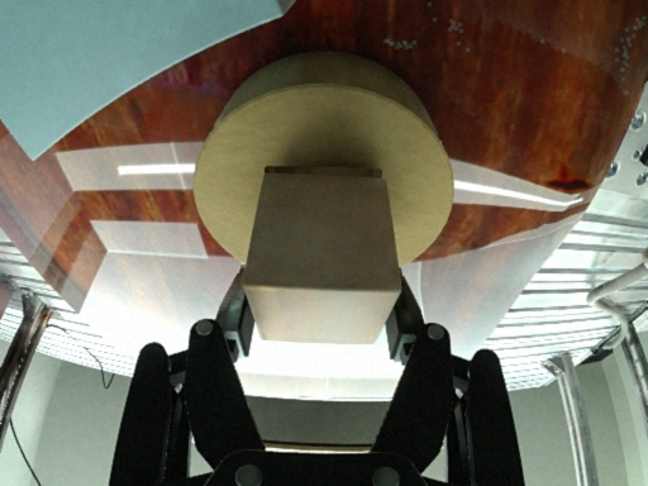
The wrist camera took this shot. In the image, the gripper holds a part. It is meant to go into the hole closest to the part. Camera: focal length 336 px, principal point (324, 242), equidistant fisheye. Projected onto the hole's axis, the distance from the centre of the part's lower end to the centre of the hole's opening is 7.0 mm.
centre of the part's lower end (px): (322, 215)
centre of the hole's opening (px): (322, 210)
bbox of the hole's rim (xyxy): [263, 165, 383, 247]
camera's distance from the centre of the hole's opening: 18.0 cm
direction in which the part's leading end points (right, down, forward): [0.02, -0.80, 0.60]
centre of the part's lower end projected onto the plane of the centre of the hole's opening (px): (323, 205)
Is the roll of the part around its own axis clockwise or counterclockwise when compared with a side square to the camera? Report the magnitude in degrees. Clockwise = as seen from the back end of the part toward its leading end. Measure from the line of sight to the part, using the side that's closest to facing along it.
1 deg clockwise
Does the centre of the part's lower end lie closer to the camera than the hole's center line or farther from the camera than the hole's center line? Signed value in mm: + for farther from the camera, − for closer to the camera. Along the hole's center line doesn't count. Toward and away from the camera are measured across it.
-3.4
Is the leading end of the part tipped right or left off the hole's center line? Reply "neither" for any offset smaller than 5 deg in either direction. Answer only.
neither
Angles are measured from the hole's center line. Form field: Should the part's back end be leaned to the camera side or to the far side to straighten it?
The back end should be leaned 4° to the camera side.
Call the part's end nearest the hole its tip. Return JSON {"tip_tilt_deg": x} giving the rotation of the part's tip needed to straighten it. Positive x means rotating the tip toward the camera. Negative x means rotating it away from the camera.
{"tip_tilt_deg": -4}
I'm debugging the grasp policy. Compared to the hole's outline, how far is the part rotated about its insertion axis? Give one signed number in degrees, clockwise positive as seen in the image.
2°
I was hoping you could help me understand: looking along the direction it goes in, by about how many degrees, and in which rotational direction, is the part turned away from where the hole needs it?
2° clockwise
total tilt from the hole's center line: 4 deg
